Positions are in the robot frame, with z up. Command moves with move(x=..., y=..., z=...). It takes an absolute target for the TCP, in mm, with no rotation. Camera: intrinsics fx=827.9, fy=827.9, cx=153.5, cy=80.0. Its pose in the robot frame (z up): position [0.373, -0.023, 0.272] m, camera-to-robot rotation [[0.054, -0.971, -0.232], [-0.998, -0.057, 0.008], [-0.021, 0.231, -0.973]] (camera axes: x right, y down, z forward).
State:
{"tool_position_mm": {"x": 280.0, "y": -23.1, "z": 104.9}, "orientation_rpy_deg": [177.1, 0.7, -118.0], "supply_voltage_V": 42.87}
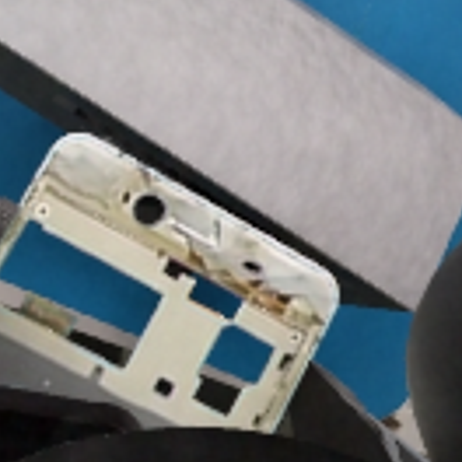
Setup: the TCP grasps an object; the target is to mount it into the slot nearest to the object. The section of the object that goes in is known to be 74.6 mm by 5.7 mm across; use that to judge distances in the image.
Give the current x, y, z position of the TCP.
{"x": 280.0, "y": -23.1, "z": 104.9}
